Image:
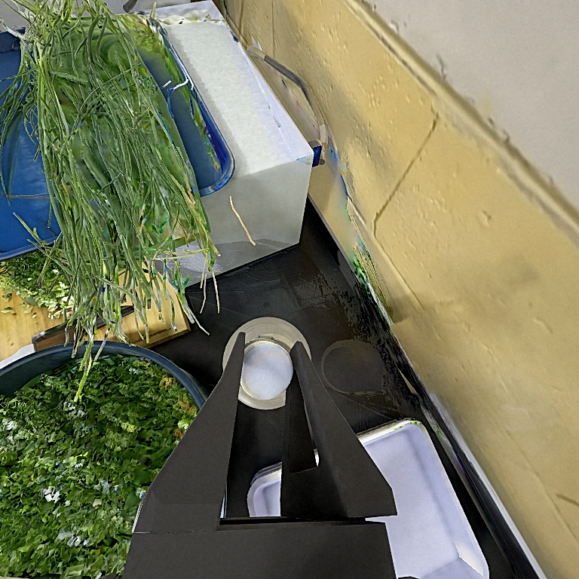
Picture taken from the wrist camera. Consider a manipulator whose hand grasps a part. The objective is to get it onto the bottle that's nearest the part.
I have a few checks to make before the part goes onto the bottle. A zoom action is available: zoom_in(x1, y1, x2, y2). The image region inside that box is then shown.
zoom_in(210, 310, 330, 430)
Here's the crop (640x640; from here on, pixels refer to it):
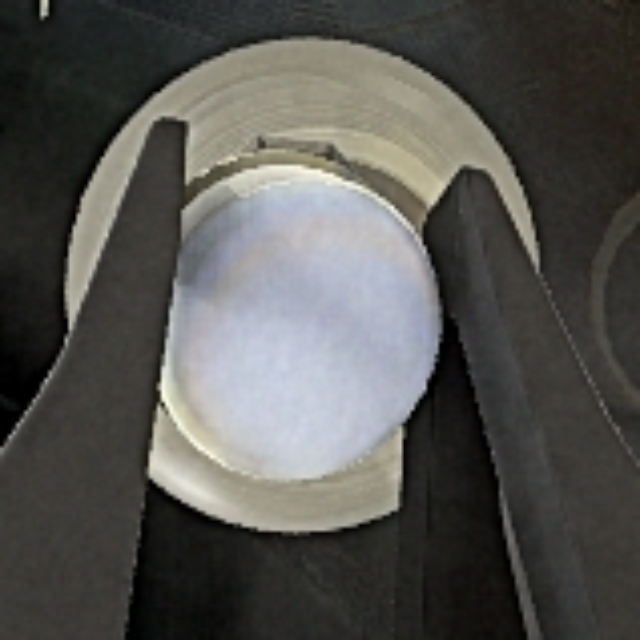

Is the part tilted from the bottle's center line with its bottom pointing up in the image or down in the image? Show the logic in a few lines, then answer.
Bottom at (274, 296)
10 mm back along its center line: (289, 313)
If it were straight, that would be at (269, 293)
The difference has a component of 19.3 px down in the image
At about 9.95 px/mm, that's 19.3 / 9.95 = 1.9 mm
Its top leans asin(1.9 / 10) = 11° that way, so its bottom points up in the image
Answer: Up

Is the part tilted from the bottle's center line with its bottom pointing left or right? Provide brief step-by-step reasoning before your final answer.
Bottom at (274, 296)
10 mm back along its center line: (289, 313)
If it were straight, that would be at (269, 293)
The difference has a component of 20.7 px right
At about 9.48 px/mm, that's 20.7 / 9.48 = 2.2 mm
Its top leans asin(2.2 / 10) = 13° that way, so its bottom points left
Answer: Left

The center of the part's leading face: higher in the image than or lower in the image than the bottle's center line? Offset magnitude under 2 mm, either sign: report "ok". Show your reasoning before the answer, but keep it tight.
Bottom at (274, 296), bottle at (284, 231)
Gap along the axis ≈ 18.4 mm
Pushed straight on, it lands at (282, 301)
Its miss has a component of 70.2 px down in the image
Scale that way ≈ 8.12 px/mm
Offset = 70.2 / 8.12 = 8.6 mm
Answer: Lower
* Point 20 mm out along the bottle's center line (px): (276, 217)
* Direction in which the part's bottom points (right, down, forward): [-0.27, 0.14, 0.95]
